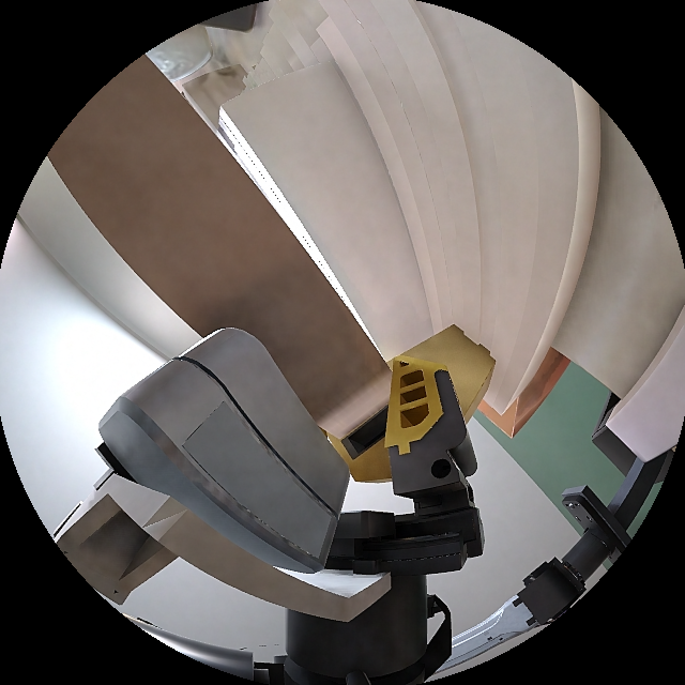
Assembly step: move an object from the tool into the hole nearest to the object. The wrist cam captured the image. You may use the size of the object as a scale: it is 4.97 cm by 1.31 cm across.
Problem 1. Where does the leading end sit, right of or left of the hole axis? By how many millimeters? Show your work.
Leading end at (367, 408), hole at (382, 422)
Gap along the axis ≈ 18.4 mm
Pushed straight in, it lands at (376, 416)
Its miss has a component of 6.1 px left
Scale that way ≈ 1.44 px/mm
Offset = 6.1 / 1.44 = 4.2 mm
Final answer: left, 4.2 mm

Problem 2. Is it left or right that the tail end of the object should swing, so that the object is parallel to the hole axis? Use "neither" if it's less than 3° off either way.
right

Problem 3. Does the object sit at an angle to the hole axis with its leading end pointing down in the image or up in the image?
down

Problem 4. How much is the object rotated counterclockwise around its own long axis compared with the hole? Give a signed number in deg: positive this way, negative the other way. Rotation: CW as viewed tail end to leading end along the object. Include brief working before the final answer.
Across its leading end, its midline runs from (335, 432) to (399, 383)
Matched to the hole, that would run from (336, 433) to (398, 382)
So it's rolled about 2° clockwise
Final answer: -2

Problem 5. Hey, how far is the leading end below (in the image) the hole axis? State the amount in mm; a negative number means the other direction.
-5.0

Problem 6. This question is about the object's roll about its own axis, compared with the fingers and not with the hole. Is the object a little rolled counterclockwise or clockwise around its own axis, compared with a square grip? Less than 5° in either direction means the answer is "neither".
counterclockwise

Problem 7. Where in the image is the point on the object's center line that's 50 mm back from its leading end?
(321, 363)

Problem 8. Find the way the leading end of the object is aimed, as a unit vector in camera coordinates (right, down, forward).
[0.51, 0.61, 0.61]

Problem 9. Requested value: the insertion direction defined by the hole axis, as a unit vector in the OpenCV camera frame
[0.41, 0.53, 0.74]

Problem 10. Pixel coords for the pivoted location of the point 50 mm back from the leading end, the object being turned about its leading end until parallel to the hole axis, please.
(330, 374)

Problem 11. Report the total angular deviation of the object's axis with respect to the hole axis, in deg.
11°
